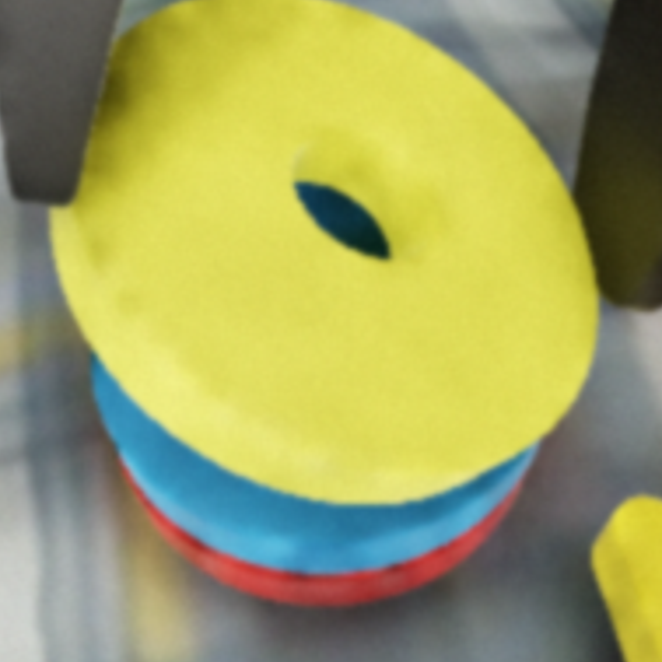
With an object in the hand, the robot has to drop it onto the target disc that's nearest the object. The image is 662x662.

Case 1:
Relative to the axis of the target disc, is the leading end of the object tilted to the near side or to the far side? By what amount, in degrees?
Far side, 7 degrees
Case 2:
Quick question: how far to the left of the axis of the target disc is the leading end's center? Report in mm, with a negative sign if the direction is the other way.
-0.3
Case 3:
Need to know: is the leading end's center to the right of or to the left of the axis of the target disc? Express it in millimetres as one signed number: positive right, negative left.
0.3
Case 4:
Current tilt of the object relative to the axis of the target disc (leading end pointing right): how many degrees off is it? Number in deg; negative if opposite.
-26
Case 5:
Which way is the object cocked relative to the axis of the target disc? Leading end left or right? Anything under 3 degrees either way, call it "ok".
Left
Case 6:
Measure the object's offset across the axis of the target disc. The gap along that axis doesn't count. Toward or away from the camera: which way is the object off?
Toward the camera
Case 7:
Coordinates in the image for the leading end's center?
(324, 244)
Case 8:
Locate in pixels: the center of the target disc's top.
(324, 318)
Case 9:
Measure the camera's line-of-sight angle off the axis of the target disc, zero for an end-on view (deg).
37 degrees
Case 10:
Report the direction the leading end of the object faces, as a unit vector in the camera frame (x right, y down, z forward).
[-0.40, 0.27, 0.88]
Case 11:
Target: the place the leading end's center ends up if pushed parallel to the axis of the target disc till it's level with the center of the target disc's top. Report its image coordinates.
(328, 324)
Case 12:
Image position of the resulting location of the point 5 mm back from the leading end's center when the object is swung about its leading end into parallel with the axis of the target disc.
(322, 201)
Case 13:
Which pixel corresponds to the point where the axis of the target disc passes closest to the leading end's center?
(320, 238)
